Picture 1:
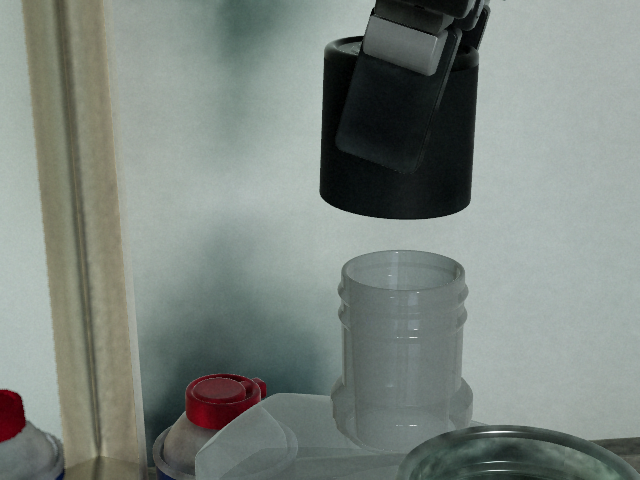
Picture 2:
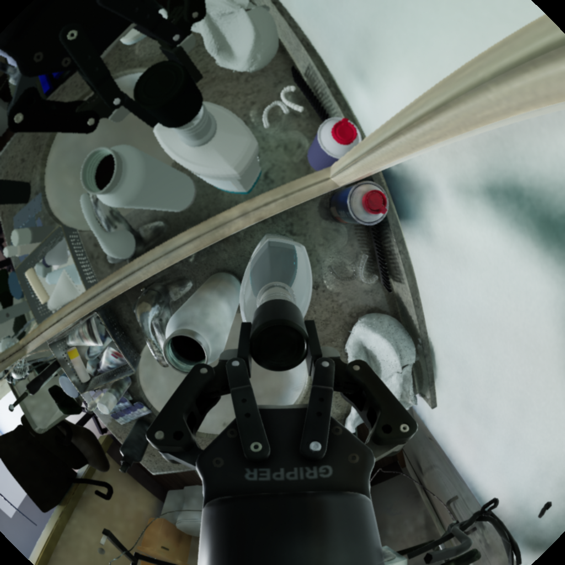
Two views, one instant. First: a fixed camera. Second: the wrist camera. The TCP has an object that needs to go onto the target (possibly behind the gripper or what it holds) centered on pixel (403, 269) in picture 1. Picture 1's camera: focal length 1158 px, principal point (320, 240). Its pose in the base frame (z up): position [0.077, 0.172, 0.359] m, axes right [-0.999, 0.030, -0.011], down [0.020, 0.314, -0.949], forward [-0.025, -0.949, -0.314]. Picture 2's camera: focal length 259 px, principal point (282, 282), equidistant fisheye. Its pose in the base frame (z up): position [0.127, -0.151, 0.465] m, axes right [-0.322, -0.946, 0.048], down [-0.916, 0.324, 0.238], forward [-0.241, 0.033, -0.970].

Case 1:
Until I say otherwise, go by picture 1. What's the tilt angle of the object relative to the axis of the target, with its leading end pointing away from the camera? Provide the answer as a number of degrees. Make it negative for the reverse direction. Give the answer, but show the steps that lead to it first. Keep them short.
Leading end at (394, 196)
10 mm back along its center line: (396, 160)
If it were straight, that would be at (395, 160)
The difference has a component of 0.1 px nearer to the camera
At about 0.93 px/mm, that's 0.1 / 0.93 = 0.1 mm
Its tail end leans asin(0.1 / 10) = 1° that way, so its leading end points further from the camera
So: 1

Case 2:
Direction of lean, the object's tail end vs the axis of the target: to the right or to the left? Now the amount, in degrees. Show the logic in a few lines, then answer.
Leading end at (394, 196)
10 mm back along its center line: (396, 160)
If it were straight, that would be at (395, 160)
The difference has a component of 1.6 px to the right
At about 3.72 px/mm, that's 1.6 / 3.72 = 0.4 mm
Its tail end leans asin(0.4 / 10) = 2° that way, so its leading end points to the left
So: right, 2 deg

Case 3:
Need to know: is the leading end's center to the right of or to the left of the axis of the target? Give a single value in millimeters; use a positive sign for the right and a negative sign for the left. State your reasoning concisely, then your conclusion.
Leading end at (394, 196), target at (403, 269)
Gap along the axis ≈ 21.0 mm
Pushed straight on, it lands at (394, 269)
Its miss has a component of 9.0 px to the left
Scale that way ≈ 3.61 px/mm
Offset = 9.0 / 3.61 = 2.5 mm
So: -2.5
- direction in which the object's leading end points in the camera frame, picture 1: [-0.03, 0.94, 0.33]
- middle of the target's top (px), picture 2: (278, 315)
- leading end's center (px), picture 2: (277, 322)
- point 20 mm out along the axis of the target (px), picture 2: (278, 324)
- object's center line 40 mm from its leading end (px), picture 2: (279, 347)
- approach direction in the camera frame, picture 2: [-0.05, -0.24, 0.97]
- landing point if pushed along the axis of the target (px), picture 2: (277, 313)
